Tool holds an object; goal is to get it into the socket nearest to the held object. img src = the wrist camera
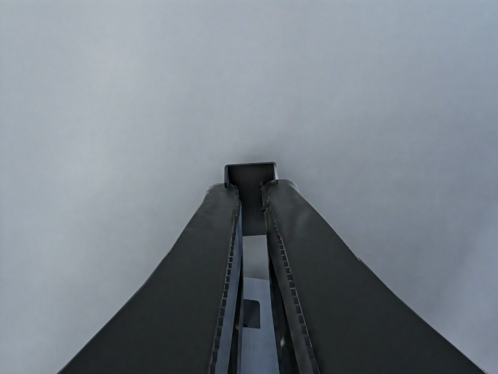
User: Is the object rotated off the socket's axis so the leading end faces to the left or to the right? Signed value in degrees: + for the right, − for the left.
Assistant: 15
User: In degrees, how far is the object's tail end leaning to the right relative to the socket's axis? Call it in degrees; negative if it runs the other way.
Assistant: -15
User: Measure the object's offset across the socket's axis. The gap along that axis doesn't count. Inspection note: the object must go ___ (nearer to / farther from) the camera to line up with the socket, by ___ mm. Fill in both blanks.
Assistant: Nearer to, 9.1 mm
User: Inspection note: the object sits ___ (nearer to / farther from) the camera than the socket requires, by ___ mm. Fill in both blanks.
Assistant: Farther from, 9.1 mm
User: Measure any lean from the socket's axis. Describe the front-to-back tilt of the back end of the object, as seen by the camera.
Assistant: Leaning toward the camera
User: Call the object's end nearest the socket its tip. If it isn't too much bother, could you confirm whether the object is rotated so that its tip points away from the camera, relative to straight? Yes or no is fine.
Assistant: Yes
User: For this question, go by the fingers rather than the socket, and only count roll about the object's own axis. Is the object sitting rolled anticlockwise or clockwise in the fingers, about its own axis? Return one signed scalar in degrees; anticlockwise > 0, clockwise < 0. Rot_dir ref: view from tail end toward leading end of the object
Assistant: 0
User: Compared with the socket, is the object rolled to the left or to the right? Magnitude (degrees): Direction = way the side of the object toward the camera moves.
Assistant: Right, 2°
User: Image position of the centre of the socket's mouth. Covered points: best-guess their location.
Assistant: [236, 311]
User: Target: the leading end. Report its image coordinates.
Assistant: [255, 242]
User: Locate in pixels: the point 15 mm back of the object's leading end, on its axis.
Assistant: [252, 195]
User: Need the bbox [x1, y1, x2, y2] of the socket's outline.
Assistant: [210, 295, 260, 328]
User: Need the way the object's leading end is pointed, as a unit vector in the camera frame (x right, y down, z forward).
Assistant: [0.05, 0.71, 0.70]
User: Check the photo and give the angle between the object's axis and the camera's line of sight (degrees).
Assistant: 37°
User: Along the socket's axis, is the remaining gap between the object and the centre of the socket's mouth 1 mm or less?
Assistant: No
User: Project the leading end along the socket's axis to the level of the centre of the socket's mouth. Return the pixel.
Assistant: [241, 276]
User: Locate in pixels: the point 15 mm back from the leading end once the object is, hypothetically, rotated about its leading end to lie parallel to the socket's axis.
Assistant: [274, 196]
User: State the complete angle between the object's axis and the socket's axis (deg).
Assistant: 16°
